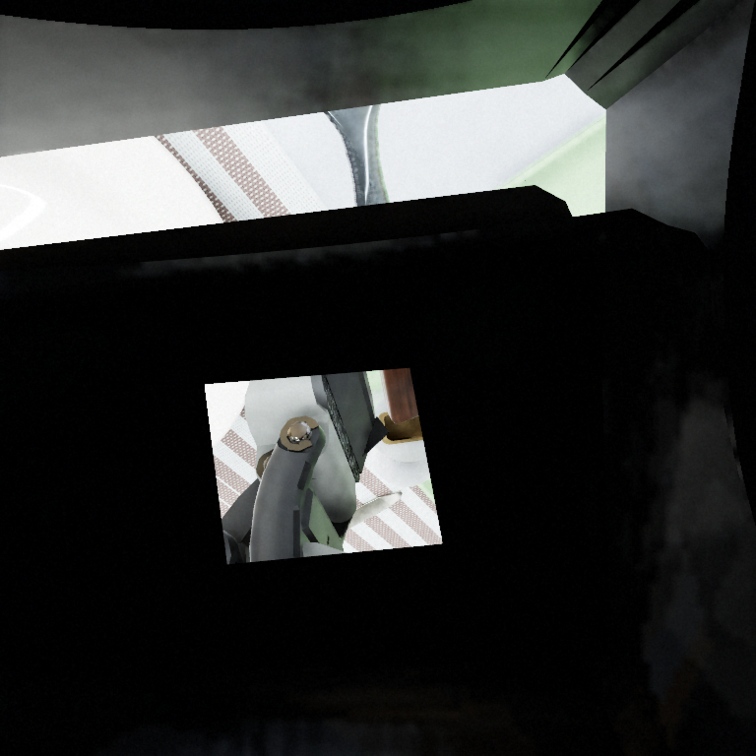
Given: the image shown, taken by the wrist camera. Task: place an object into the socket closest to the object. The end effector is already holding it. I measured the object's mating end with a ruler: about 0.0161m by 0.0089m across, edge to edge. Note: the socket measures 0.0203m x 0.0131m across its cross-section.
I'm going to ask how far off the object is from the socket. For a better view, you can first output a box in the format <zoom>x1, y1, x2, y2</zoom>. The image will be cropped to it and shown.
<zoom>350, 360, 450, 460</zoom>
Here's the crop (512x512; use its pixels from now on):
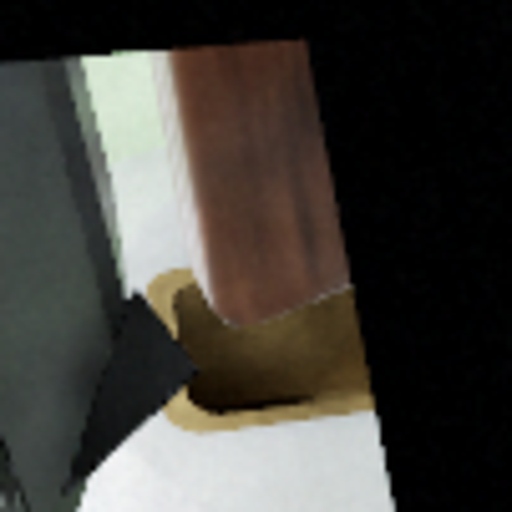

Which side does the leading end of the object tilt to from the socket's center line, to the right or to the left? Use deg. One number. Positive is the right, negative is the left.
6

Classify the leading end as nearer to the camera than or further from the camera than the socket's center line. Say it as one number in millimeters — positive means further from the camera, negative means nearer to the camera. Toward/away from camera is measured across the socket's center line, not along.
2.8

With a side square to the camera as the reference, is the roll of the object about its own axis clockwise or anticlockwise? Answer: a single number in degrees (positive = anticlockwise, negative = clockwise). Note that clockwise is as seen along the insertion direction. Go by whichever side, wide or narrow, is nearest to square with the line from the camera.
15

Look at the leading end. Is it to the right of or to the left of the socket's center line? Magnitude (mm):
0.7 mm left

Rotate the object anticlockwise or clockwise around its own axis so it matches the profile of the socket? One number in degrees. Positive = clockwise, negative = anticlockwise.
14

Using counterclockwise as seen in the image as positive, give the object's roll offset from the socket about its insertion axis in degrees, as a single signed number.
14

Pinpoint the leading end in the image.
[289, 269]

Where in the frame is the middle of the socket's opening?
[292, 336]

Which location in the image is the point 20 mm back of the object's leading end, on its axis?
[270, 158]

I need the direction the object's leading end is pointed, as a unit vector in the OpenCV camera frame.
[0.13, 0.50, 0.86]

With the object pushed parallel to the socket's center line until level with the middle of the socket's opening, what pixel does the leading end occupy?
[286, 307]
